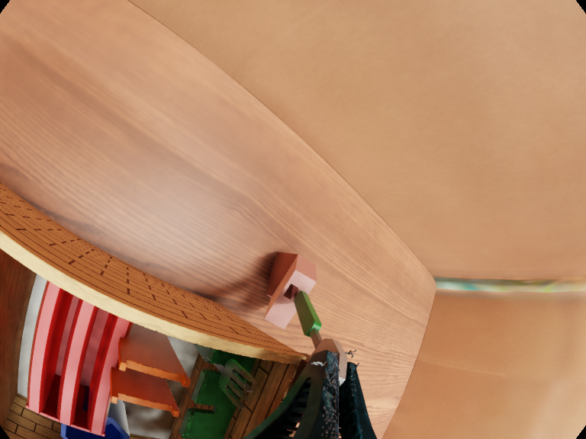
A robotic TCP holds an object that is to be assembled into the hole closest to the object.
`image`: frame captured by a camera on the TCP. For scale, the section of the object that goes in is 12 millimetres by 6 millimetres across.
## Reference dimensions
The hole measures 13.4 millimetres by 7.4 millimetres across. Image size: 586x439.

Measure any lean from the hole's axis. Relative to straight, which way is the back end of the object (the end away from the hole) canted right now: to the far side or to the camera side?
Camera side

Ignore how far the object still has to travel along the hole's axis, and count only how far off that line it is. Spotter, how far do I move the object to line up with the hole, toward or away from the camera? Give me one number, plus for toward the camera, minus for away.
+2 mm

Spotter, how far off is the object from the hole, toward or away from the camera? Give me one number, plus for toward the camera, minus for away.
-2 mm

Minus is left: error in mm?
8 mm

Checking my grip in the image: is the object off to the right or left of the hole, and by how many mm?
Right, 8 mm

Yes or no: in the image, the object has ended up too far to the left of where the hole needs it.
No

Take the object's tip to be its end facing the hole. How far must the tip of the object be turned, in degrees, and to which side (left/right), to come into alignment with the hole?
10 degrees, right
